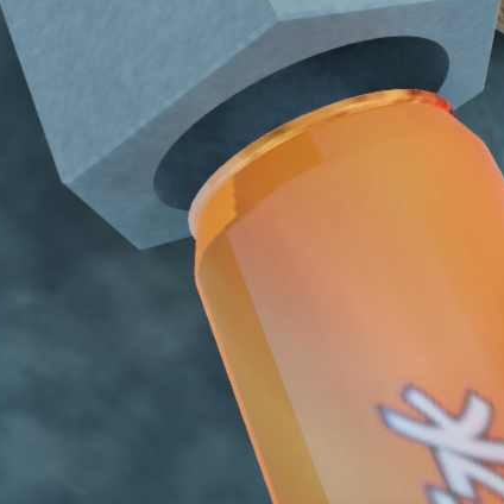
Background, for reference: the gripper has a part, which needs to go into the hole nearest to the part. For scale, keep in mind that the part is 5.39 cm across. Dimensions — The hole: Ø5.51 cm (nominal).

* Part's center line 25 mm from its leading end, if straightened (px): (387, 301)

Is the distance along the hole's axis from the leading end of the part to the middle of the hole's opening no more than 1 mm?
No
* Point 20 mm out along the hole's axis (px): (357, 232)
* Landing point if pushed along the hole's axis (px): (311, 140)
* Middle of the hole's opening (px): (308, 130)
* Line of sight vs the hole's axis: 69 degrees
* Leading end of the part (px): (325, 171)
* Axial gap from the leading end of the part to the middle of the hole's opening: 6.4 mm

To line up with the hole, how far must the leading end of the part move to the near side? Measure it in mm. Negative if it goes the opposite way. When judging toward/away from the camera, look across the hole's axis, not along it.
5.1

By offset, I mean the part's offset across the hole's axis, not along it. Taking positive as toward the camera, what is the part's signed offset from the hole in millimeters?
-5.1 mm
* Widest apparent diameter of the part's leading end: 289 px
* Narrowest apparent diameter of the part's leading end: 109 px
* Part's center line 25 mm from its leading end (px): (384, 300)

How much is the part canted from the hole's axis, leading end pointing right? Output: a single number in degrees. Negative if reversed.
1
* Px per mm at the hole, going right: 5.8

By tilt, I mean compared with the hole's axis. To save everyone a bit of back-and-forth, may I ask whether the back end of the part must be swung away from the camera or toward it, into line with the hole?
Away

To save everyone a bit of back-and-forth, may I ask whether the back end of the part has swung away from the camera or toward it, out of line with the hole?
Toward
